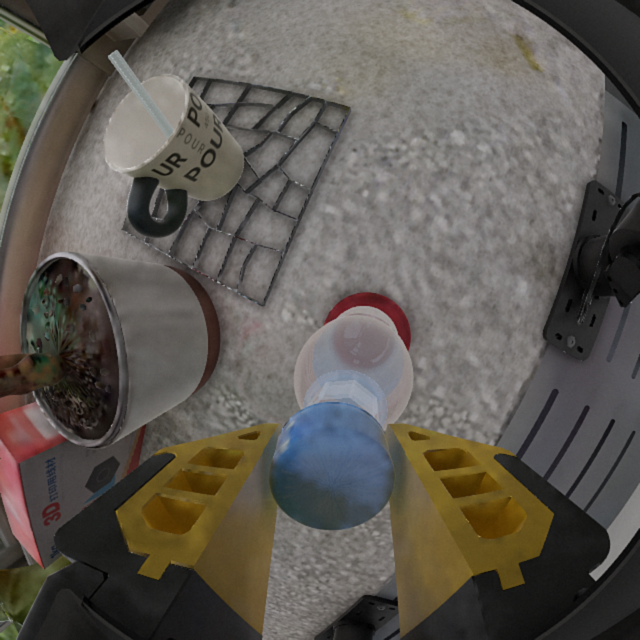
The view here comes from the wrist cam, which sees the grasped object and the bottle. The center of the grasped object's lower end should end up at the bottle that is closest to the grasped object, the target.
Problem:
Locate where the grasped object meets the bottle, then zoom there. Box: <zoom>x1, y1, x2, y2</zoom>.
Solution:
<zoom>250, 390, 430, 570</zoom>
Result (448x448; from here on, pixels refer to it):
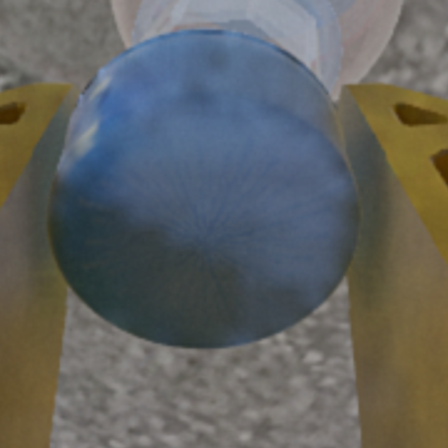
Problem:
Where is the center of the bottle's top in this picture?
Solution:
[221, 103]
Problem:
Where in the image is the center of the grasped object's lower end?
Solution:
[204, 152]
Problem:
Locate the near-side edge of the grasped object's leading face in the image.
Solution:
[240, 29]
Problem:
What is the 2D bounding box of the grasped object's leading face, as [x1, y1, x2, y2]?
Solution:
[68, 25, 341, 261]
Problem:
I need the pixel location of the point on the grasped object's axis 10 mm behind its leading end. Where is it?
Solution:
[204, 195]
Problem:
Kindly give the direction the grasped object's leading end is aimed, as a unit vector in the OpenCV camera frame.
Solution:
[0.04, -0.07, 1.00]
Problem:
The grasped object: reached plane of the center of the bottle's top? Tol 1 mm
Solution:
no
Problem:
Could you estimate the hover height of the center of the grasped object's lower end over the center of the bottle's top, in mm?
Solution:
10.4
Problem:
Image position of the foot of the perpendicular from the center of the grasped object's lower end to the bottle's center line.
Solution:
[210, 139]
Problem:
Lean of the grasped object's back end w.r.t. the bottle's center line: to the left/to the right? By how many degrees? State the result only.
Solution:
7° right
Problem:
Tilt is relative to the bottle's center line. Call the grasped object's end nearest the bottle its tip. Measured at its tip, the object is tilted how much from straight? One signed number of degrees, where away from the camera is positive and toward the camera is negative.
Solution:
+3°
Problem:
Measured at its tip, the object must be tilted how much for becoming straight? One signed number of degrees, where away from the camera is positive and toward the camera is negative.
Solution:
-3°
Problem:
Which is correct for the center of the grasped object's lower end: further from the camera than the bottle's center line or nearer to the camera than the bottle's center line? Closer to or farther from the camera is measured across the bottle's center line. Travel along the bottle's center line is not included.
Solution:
further
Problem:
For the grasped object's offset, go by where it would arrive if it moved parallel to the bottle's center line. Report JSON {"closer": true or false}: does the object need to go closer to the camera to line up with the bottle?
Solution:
{"closer": true}
